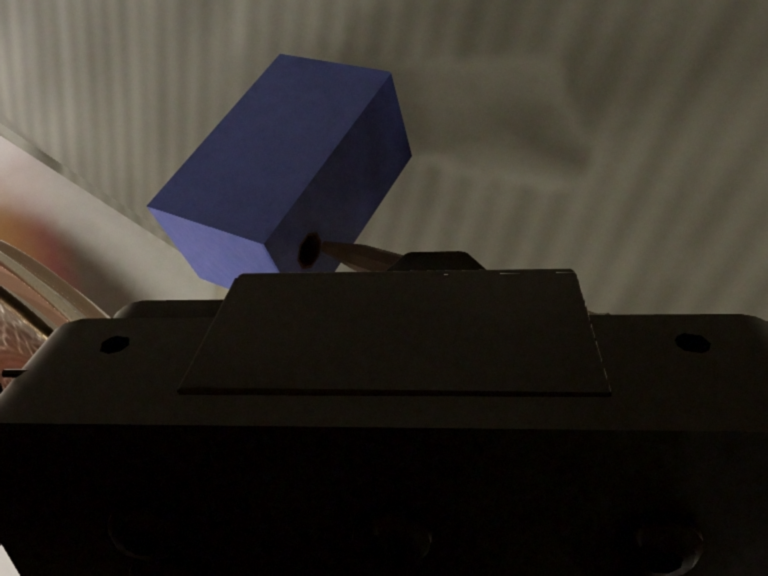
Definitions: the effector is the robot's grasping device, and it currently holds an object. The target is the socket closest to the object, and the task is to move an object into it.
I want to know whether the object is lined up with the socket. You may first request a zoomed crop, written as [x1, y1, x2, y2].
[260, 190, 420, 350]
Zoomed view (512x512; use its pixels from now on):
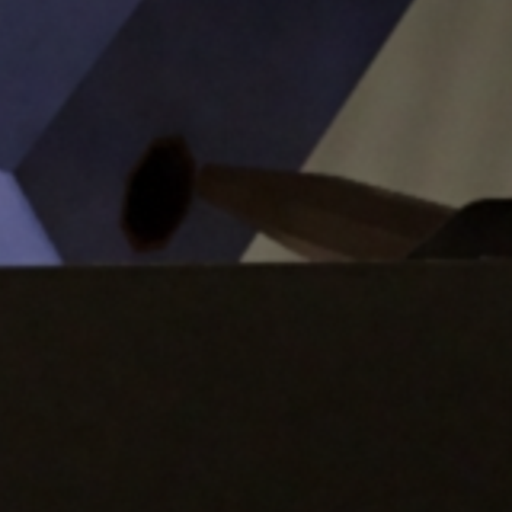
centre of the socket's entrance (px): [158, 194]
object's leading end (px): [204, 179]
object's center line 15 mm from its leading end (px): [349, 226]
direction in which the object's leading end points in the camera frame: [-0.80, -0.27, 0.54]
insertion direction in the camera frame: [-0.85, -0.28, 0.44]
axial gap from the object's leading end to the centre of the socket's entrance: 2 mm
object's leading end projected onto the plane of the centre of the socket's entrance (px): [180, 172]
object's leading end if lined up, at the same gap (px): [182, 202]
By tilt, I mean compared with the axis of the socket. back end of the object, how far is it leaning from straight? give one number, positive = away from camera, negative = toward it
-6°
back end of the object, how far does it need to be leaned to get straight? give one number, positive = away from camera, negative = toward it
+6°
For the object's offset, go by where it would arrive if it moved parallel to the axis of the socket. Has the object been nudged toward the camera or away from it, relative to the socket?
Away from it
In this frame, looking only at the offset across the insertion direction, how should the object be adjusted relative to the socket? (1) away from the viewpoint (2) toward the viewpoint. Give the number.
2
